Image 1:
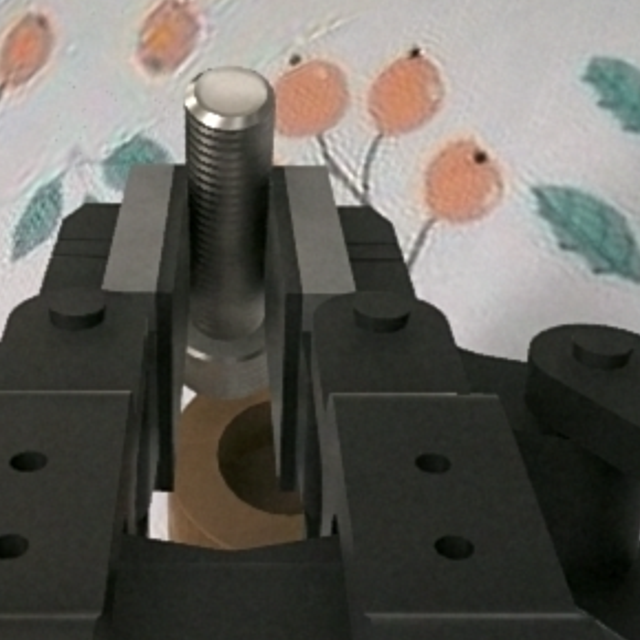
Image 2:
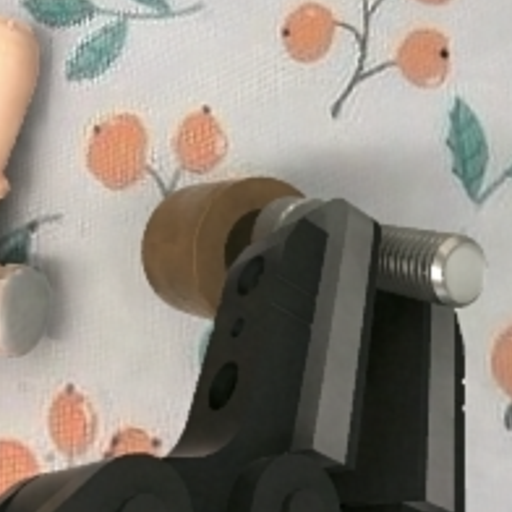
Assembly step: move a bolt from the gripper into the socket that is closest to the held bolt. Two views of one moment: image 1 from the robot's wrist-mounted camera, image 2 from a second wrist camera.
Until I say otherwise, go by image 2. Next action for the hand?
Tilt the bolt's tail end 4 degrees toward the top of the picture and 3 degrees away from the viewer, pivoting on its leading end. Move the bolt 3.7 mm toward the bottom of the picture and 8.8 mm away from the viewer. Then push it straight in.
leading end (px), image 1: (225, 353)
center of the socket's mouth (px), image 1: (286, 455)
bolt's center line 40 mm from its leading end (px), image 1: (229, 152)
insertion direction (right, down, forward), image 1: [-0.05, 0.68, 0.73]
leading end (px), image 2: (286, 237)
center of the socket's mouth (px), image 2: (264, 253)
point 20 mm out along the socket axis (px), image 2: (311, 257)
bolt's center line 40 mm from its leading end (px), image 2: (417, 263)
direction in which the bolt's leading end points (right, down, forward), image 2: [-0.44, 0.04, 0.90]
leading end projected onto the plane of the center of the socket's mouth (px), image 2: (231, 235)
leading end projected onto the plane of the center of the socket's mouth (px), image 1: (222, 455)
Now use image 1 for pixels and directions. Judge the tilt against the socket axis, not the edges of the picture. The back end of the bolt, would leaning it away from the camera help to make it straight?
Yes
